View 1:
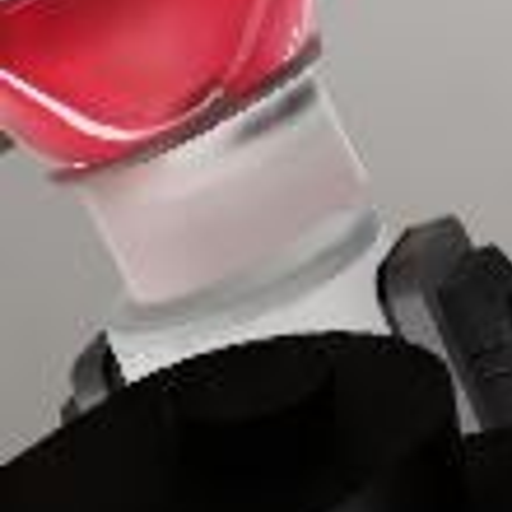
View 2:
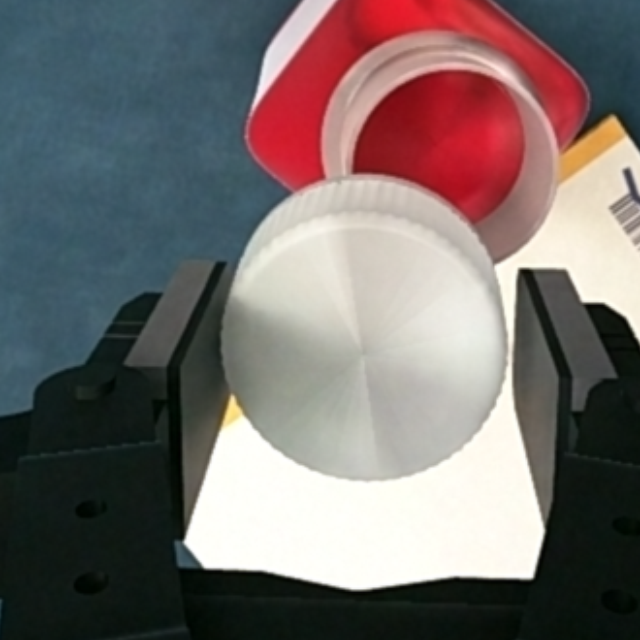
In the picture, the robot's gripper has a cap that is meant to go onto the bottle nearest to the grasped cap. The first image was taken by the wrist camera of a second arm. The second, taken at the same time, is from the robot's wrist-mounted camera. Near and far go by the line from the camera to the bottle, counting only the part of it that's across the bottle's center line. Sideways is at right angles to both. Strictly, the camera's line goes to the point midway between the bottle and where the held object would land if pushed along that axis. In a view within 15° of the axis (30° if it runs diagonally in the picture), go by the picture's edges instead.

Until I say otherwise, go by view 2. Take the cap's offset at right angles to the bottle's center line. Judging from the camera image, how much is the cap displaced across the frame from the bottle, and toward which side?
19.9 mm toward the left
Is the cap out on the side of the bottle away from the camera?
Yes
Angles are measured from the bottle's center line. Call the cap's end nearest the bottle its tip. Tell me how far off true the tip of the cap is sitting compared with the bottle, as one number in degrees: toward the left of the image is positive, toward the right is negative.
-6°
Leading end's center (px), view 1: (239, 259)
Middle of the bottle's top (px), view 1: (253, 238)
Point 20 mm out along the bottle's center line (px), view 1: (316, 359)
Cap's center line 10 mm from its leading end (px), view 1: (265, 318)
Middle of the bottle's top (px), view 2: (453, 170)
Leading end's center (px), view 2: (368, 301)
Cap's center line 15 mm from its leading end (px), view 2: (365, 343)
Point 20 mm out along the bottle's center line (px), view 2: (475, 203)
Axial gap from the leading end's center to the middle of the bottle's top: 6.2 mm
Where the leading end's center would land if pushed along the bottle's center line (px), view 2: (365, 287)
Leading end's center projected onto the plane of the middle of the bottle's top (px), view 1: (220, 223)
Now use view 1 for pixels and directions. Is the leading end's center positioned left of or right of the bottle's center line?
Left
